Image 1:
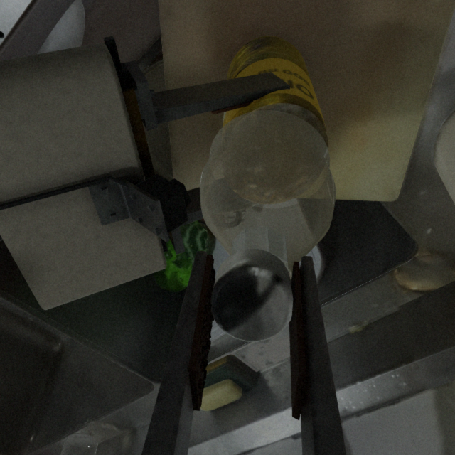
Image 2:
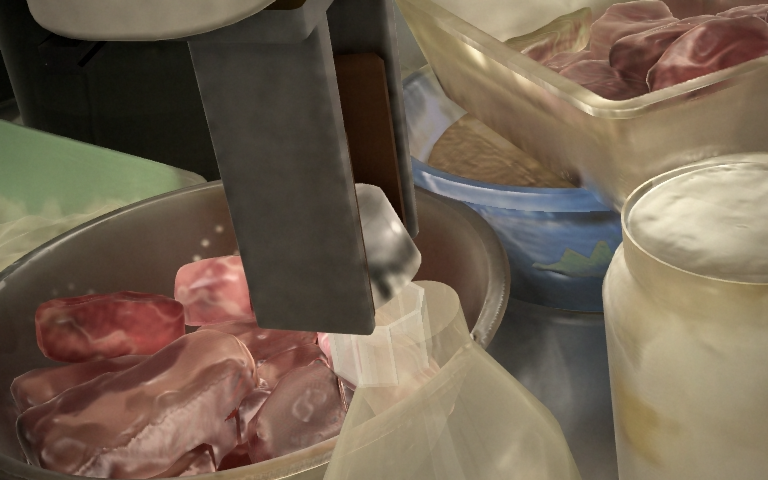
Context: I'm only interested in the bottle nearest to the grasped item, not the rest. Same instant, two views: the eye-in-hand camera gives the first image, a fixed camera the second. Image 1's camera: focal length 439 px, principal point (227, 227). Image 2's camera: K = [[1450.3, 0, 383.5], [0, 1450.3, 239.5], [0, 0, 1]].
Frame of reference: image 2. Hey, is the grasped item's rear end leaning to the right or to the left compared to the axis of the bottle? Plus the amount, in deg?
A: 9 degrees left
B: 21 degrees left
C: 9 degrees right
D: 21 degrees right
B

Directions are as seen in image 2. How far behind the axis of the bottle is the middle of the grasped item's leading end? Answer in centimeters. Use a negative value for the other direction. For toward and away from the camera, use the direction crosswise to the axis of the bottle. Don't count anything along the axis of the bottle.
-0.26

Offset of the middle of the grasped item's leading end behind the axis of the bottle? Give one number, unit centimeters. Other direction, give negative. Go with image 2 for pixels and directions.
-0.26

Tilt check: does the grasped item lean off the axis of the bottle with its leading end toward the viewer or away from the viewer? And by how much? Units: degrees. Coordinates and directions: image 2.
7 degrees toward
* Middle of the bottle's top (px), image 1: (260, 273)
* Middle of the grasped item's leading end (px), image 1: (252, 283)
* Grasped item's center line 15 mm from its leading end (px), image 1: (252, 301)
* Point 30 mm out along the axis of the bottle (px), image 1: (260, 333)
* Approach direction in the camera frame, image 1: [0.05, -0.64, 0.77]
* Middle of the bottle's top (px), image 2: (374, 302)
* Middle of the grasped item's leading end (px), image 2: (364, 285)
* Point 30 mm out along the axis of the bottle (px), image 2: (356, 191)
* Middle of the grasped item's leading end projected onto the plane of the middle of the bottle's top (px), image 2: (368, 309)
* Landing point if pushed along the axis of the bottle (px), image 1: (252, 272)

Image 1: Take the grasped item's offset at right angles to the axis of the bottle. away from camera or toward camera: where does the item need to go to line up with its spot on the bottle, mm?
away from camera, 0.6 mm

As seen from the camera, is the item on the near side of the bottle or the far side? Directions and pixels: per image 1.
near
